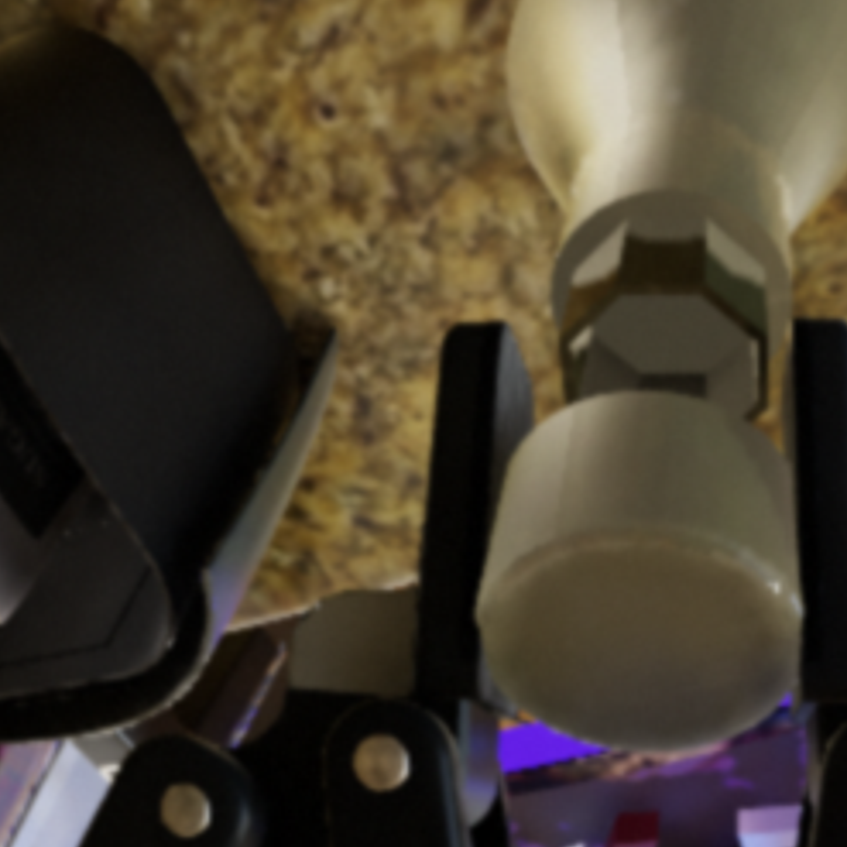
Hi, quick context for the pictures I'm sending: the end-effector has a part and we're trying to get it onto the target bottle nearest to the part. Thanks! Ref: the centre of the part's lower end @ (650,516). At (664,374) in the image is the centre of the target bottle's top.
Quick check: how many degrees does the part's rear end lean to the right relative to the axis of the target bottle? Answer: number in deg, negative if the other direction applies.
0.1

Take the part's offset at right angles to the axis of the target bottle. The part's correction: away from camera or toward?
Toward the camera.

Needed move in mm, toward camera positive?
5.1 mm

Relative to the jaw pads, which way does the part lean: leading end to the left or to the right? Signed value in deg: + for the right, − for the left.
0.3

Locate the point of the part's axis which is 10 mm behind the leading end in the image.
(645,582)

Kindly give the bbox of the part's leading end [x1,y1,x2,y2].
[502, 390, 801, 622]

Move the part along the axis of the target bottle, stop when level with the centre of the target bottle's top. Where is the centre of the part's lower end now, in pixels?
(659,411)

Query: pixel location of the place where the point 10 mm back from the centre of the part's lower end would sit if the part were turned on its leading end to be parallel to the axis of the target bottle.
(645,582)
